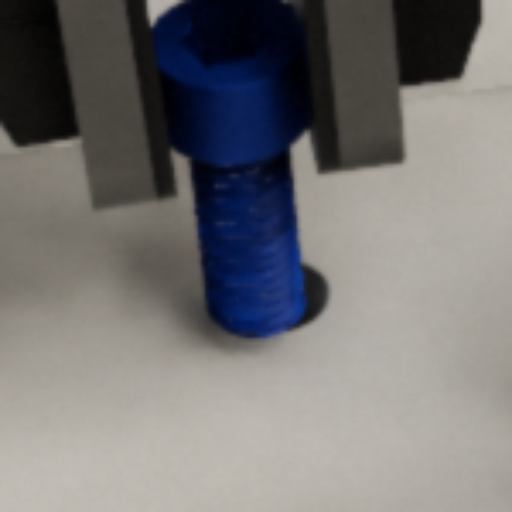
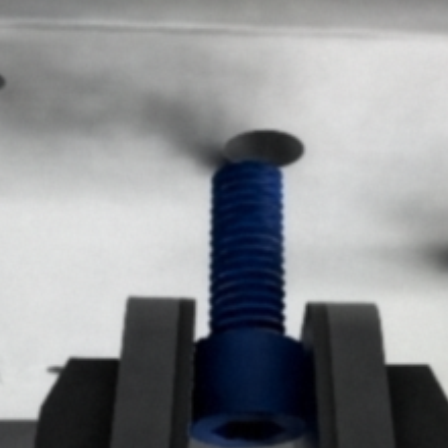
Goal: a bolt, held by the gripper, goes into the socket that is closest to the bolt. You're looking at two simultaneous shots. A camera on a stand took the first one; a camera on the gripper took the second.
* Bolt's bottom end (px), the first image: (256, 307)
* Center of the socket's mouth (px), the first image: (273, 295)
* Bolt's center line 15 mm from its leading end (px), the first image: (241, 167)
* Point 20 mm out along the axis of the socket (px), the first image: (255, 108)
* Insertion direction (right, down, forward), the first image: [0.11, 0.70, 0.71]
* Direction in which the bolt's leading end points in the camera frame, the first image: [0.11, 0.71, 0.70]
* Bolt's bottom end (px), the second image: (247, 176)
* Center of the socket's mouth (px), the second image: (263, 151)
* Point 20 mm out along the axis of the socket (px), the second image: (266, 324)
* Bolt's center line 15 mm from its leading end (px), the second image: (247, 302)
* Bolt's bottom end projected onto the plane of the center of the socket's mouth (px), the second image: (247, 163)
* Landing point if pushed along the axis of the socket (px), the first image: (257, 322)
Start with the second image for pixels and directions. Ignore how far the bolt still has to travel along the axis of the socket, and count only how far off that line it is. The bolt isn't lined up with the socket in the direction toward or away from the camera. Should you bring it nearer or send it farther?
Nearer
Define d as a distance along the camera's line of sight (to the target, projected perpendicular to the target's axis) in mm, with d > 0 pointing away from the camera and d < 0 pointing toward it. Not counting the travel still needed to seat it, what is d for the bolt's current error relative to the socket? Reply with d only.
3
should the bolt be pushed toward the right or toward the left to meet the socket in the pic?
toward the right
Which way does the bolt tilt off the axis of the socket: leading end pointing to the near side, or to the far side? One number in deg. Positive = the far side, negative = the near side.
1
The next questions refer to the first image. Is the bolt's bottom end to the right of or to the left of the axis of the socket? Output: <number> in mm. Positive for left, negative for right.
2
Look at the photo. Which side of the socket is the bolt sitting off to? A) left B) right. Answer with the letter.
A
